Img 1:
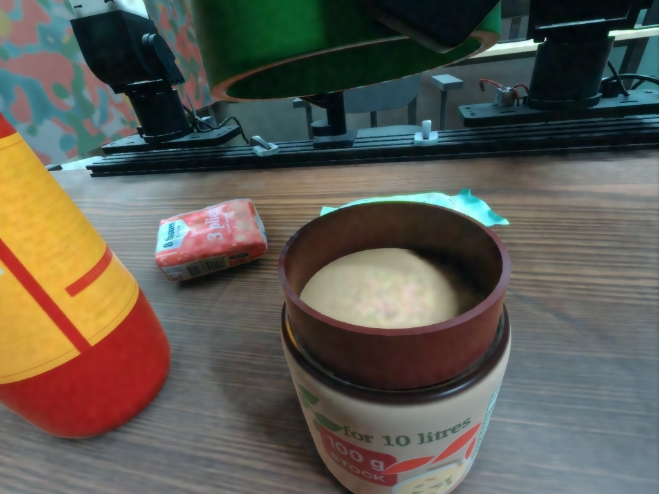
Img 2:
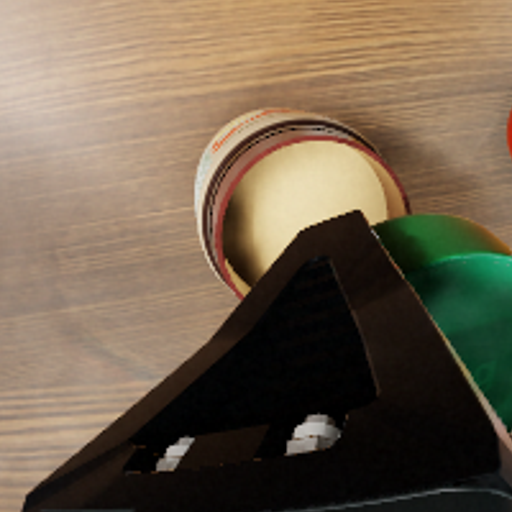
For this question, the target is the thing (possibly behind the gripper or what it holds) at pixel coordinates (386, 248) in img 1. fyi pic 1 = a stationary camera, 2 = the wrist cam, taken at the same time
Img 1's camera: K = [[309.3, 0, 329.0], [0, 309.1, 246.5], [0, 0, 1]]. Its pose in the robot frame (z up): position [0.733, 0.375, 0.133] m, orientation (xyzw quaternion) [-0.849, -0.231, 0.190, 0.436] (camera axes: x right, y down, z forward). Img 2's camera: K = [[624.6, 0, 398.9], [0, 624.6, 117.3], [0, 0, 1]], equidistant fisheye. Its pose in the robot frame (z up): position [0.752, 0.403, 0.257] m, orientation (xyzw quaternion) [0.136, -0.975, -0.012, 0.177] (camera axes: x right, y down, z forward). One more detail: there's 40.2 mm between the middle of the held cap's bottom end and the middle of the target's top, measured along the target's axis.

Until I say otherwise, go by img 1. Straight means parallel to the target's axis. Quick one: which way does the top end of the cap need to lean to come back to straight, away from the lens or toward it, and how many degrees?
Toward the lens, 11.9°
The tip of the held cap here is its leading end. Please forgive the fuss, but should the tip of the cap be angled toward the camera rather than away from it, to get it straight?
No
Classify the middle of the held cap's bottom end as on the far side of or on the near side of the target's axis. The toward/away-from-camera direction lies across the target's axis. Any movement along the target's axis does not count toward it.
far side
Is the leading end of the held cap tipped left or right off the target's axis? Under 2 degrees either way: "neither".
right
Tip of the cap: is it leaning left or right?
Right.
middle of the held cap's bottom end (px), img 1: [347, 76]
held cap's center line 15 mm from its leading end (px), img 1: [339, 4]
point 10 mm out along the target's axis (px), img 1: [385, 215]
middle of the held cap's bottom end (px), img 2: [402, 339]
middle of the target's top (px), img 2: [317, 236]
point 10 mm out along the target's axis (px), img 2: [325, 245]
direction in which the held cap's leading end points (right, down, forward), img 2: [-0.43, -0.25, 0.87]
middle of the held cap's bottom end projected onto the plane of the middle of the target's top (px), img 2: [356, 286]
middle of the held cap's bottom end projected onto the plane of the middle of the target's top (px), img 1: [358, 216]
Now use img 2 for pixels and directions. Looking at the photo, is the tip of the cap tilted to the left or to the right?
To the left.
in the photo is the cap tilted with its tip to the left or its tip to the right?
left
